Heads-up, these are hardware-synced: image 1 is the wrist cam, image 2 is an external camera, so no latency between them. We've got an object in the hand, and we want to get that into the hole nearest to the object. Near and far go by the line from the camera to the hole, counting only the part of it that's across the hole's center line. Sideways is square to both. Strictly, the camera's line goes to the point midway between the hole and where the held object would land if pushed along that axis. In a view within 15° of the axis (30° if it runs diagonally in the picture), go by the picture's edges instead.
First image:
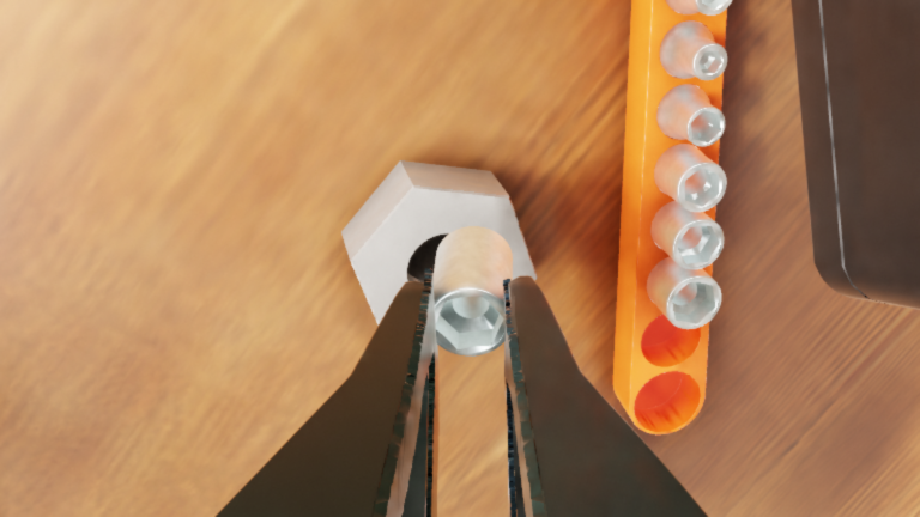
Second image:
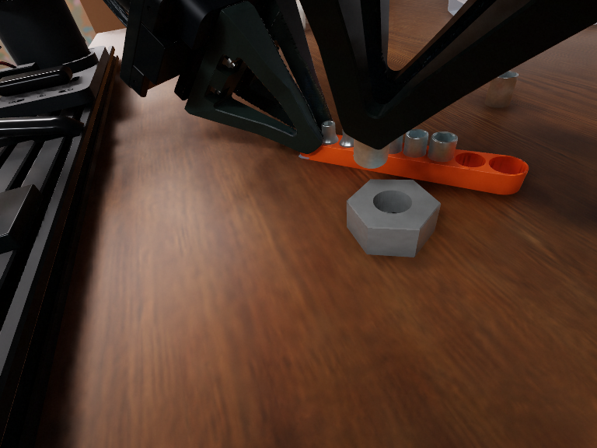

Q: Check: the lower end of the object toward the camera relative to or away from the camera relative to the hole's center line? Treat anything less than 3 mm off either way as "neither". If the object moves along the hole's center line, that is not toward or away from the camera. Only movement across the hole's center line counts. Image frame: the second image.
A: away
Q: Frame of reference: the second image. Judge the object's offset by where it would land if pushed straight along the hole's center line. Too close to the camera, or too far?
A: Too far.
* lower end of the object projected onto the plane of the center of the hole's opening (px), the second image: [368, 194]
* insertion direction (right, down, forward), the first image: [-0.21, -0.39, 0.89]
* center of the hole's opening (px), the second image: [392, 201]
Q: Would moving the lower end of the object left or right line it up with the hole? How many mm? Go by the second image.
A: 10 mm right
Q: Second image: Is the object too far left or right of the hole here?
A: left
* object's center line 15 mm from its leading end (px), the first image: [471, 305]
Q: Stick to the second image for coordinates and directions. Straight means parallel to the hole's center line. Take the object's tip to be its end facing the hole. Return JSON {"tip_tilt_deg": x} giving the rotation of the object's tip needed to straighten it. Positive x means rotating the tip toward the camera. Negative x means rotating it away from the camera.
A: {"tip_tilt_deg": 16}
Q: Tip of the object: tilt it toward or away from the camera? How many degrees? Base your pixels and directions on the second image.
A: Toward, 16°
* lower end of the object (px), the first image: [474, 257]
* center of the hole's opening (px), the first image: [446, 270]
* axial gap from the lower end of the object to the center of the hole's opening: 19 mm
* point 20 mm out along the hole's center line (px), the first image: [468, 314]
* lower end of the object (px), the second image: [370, 156]
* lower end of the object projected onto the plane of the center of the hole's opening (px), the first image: [452, 219]
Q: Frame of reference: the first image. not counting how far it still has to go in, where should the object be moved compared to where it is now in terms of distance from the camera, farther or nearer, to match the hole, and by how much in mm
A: farther, 9 mm
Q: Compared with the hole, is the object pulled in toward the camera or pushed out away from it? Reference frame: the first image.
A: Pulled in
